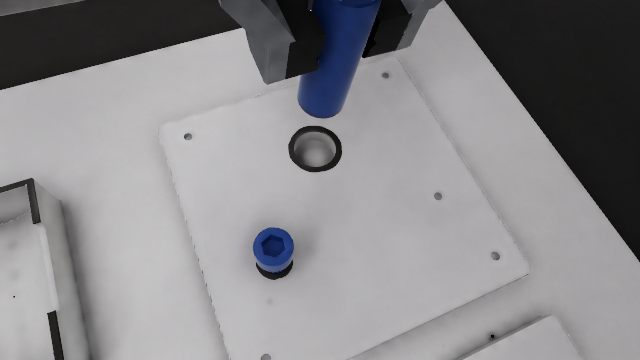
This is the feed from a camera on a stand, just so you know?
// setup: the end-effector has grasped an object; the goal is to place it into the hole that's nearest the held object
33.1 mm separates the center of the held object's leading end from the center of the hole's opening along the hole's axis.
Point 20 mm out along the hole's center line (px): (318, 120)
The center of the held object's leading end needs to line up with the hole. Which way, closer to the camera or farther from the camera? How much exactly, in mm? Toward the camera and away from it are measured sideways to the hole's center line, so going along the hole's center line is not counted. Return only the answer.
Closer, 0.2 mm
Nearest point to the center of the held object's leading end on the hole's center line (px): (320, 99)
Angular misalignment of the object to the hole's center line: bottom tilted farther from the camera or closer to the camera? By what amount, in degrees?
Farther, 3°
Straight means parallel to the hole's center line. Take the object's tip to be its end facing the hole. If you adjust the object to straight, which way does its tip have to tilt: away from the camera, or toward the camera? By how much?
Toward the camera, 3 degrees
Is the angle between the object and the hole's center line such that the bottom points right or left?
Left
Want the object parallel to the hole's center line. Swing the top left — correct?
Yes
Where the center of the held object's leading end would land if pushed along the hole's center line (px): (315, 147)
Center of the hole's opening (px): (315, 148)
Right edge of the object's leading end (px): (344, 102)
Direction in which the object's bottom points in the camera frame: [-0.14, 0.38, 0.91]
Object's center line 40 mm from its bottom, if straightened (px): (332, 2)
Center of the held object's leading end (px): (320, 98)
